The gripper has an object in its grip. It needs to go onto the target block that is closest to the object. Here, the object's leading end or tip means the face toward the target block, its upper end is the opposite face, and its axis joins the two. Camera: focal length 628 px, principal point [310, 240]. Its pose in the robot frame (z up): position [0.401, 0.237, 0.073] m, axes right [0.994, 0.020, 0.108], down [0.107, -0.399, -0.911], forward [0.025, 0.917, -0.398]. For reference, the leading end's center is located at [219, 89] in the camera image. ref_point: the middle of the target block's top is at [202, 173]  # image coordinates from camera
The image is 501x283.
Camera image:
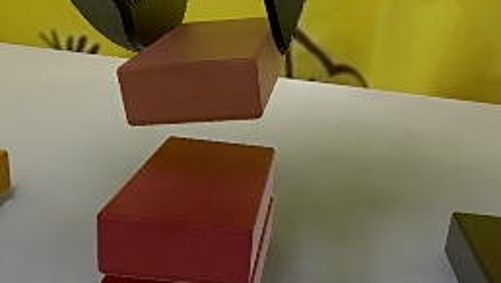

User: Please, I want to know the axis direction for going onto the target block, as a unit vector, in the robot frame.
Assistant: [0.00, 0.00, -1.00]
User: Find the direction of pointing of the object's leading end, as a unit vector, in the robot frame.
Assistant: [0.18, 0.07, -0.98]
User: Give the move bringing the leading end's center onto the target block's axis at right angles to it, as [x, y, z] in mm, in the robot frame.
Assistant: [0.7, -24.3, 0.0]
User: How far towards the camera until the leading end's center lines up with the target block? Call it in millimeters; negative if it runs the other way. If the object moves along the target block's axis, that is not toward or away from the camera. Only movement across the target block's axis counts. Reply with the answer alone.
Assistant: 24.1
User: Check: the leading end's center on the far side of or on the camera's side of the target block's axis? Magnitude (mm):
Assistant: 24.1 mm to the far side
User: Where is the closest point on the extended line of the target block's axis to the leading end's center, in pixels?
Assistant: [205, 109]
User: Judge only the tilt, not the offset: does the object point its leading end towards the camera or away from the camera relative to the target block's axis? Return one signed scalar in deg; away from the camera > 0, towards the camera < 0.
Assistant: 2
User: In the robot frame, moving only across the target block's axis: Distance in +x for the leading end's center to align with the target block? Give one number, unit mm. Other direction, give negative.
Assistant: 0.7
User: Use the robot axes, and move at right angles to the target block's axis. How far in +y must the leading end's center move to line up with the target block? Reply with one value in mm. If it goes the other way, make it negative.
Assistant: -24.3
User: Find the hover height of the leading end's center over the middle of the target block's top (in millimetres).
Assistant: 14.7
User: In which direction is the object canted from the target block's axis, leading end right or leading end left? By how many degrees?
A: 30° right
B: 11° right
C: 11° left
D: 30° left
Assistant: B
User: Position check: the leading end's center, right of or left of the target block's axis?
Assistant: Right
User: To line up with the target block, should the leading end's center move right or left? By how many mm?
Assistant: 3.0 mm left
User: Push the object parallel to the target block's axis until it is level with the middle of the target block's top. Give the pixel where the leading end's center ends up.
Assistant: [216, 145]
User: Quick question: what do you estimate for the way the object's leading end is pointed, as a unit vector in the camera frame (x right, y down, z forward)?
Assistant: [0.07, 0.88, 0.46]
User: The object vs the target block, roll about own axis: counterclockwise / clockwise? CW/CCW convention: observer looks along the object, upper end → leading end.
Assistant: Clockwise
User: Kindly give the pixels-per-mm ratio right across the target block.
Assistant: 4.5
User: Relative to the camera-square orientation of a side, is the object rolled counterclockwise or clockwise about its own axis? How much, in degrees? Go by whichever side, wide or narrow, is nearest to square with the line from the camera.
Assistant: 12° clockwise
